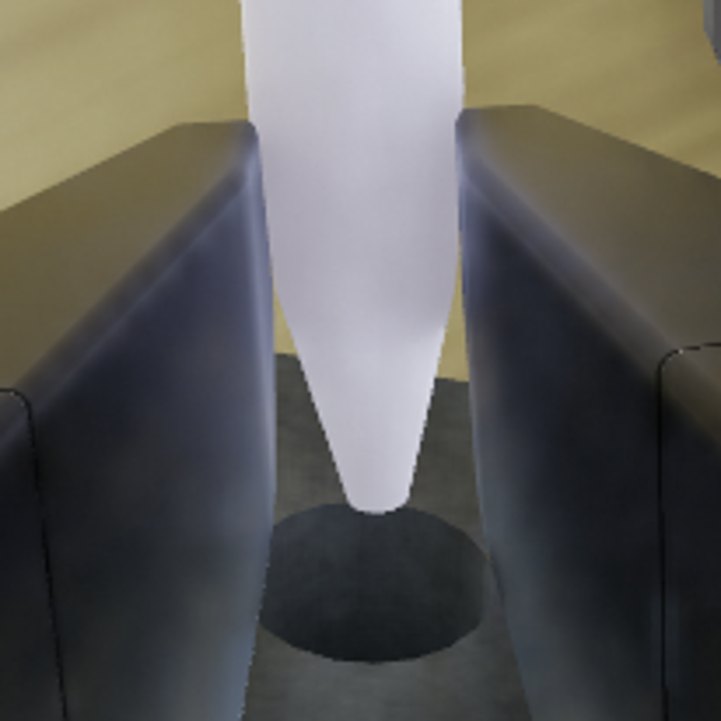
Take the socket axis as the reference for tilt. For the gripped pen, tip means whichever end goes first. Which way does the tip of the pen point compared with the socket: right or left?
Right
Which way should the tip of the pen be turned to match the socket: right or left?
Left
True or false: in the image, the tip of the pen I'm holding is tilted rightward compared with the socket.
True
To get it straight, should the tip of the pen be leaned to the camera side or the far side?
Lean it 2° to the far side.
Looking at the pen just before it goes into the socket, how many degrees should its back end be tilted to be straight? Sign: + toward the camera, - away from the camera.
+2°
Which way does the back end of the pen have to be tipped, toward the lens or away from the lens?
Toward the lens
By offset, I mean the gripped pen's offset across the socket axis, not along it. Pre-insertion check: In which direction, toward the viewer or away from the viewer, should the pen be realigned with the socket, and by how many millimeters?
Toward the viewer, 3.7 mm
